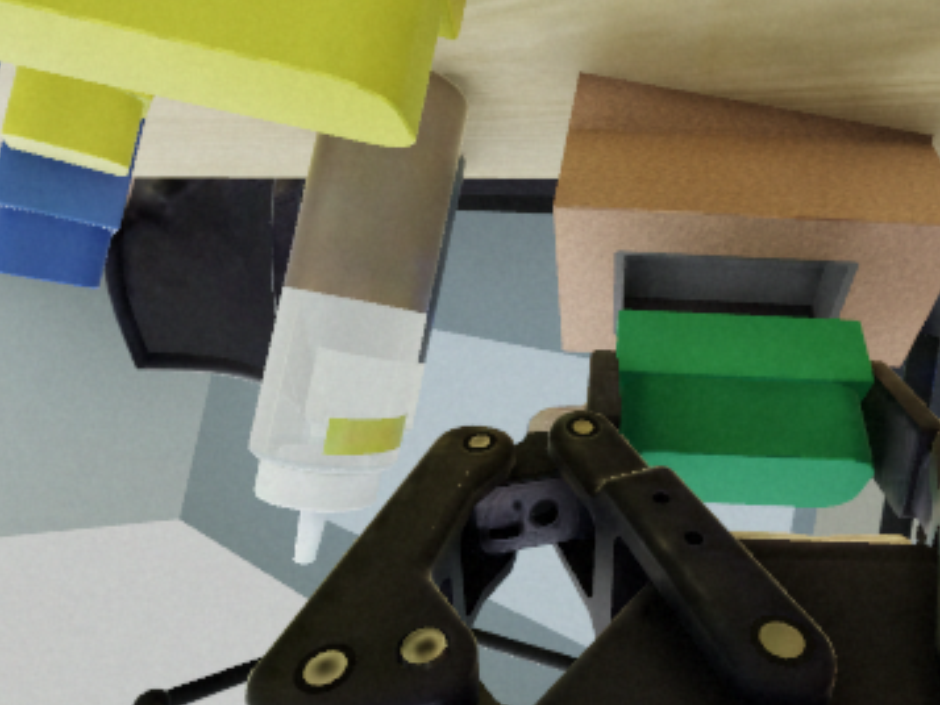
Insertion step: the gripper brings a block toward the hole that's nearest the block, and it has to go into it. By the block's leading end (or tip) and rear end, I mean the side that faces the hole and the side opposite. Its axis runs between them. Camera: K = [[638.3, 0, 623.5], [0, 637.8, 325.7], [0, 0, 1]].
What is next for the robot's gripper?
Swing the block's rear end 5.9° toward the camera, pivoting on its leading end. Shift the block 1 mm right and 4 mm away from the camera. Then guide it straight in.

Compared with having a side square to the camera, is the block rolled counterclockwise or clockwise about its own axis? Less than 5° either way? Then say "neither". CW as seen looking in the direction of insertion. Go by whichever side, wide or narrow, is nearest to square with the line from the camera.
Clockwise

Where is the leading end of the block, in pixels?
[730, 349]

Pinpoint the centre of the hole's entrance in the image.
[728, 301]

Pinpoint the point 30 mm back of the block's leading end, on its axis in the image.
[738, 448]

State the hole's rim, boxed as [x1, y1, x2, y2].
[621, 254, 849, 342]

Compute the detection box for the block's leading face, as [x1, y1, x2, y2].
[615, 309, 861, 384]

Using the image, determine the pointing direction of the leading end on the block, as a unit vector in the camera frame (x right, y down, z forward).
[0.03, -0.79, 0.61]

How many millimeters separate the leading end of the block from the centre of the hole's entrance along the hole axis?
23 mm

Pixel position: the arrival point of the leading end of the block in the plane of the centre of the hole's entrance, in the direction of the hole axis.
[724, 291]
